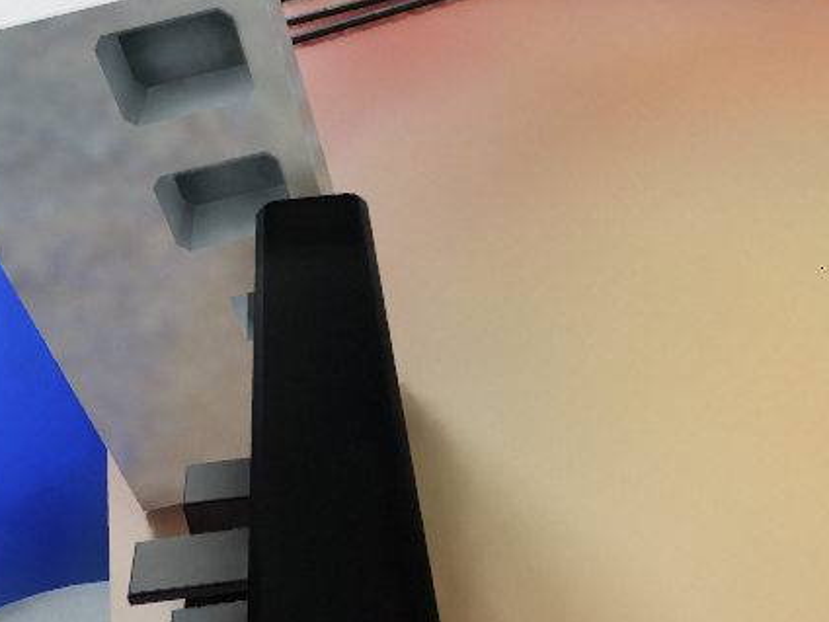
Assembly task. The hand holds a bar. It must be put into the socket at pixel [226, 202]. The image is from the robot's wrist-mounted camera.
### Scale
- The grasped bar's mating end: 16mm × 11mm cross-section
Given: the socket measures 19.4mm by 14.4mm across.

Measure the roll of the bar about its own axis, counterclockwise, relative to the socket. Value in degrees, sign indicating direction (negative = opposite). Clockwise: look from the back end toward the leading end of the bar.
-9

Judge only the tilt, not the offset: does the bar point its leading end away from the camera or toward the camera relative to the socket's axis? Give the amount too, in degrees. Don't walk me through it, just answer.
1 deg toward

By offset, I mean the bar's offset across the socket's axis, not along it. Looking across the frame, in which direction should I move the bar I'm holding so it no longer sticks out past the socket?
To the left.

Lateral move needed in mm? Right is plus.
-13.1 mm

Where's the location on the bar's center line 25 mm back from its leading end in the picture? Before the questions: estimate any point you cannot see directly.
[323, 341]

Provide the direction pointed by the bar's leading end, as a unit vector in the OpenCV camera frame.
[-0.11, -0.54, 0.84]

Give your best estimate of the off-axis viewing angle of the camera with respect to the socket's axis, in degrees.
33

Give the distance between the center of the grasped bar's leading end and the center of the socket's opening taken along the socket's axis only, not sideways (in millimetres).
6.7

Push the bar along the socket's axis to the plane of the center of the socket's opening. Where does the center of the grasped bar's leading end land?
[311, 197]

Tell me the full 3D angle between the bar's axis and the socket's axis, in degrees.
2
